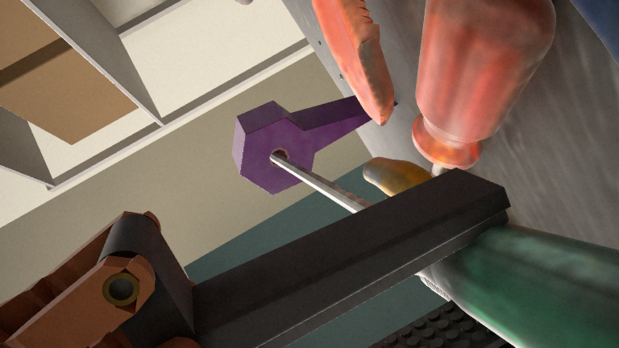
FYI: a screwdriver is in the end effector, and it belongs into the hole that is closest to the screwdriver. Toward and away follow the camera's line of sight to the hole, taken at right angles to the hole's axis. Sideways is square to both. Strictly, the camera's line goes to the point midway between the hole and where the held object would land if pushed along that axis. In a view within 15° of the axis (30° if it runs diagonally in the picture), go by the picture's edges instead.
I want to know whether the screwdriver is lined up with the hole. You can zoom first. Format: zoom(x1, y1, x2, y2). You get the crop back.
zoom(220, 120, 320, 220)
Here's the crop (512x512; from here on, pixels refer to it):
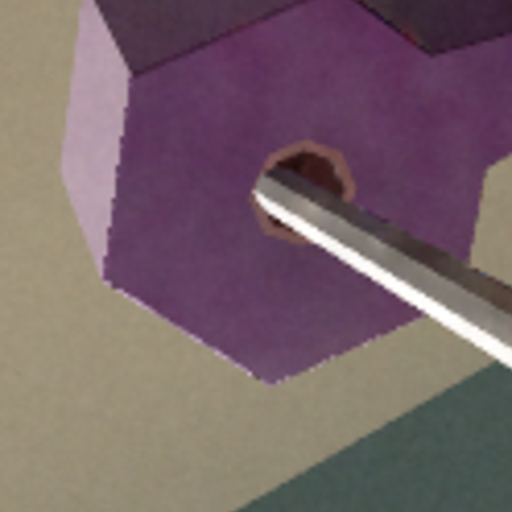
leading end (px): (277,189)
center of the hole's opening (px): (303,193)
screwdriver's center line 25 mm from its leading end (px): (351,224)
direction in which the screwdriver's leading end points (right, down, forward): [-0.34, -0.16, 0.93]
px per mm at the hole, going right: 9.3
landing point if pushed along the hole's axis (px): (252,147)
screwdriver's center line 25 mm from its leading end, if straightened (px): (333,288)
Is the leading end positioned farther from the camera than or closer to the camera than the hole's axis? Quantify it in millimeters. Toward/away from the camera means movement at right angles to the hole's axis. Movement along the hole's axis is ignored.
8 mm closer
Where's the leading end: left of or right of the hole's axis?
left
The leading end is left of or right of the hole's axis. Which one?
left
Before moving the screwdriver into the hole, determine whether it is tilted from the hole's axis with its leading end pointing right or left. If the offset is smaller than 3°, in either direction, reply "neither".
left
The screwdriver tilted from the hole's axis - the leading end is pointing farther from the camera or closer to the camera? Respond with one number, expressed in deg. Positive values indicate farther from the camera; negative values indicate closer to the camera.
10.4
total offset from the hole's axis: 8 mm
